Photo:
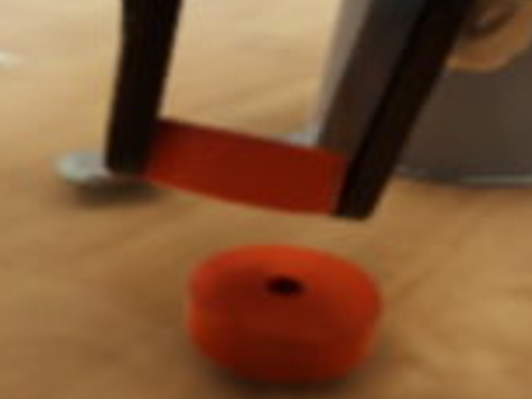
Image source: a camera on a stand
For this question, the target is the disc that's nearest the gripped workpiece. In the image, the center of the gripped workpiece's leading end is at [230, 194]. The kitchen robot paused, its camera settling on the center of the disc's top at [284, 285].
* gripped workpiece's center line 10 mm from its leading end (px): [244, 134]
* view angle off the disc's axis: 61 degrees
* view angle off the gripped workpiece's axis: 86 degrees
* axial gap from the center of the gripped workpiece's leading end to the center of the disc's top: 18 mm
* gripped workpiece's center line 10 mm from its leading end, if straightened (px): [236, 137]
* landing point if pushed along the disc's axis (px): [221, 283]
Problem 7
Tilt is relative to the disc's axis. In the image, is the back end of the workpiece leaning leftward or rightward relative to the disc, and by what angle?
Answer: Rightward, 7°
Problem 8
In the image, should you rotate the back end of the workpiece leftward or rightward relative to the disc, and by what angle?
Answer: Leftward, 7°
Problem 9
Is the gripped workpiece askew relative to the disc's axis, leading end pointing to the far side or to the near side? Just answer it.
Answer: near side
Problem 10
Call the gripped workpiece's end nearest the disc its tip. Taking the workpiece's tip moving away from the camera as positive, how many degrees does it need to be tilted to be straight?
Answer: 19°
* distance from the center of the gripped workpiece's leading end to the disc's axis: 12 mm
